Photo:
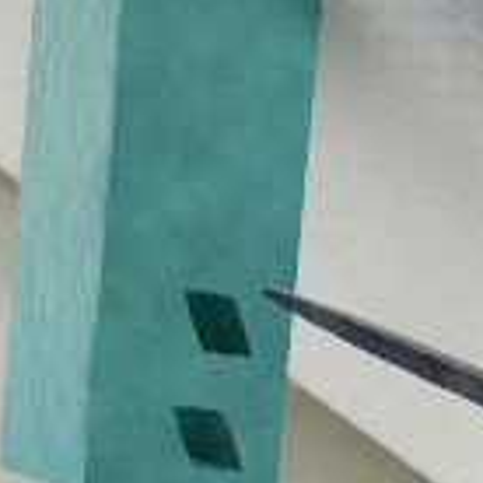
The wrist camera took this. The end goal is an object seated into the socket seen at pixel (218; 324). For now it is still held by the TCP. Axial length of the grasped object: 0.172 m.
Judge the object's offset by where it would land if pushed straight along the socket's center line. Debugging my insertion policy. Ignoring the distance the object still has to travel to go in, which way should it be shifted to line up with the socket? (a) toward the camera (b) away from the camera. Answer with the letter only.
b
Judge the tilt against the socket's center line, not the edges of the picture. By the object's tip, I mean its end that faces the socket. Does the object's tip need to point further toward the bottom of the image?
Yes
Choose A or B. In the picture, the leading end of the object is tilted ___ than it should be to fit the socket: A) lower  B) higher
B
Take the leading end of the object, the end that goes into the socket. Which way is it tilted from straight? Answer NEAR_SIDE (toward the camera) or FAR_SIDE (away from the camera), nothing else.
FAR_SIDE
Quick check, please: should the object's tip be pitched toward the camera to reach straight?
Yes
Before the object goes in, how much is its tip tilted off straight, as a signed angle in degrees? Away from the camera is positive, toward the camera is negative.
+2°
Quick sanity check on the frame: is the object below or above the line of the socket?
Above
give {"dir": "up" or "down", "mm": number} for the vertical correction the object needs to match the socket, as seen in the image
{"dir": "down", "mm": 5.5}
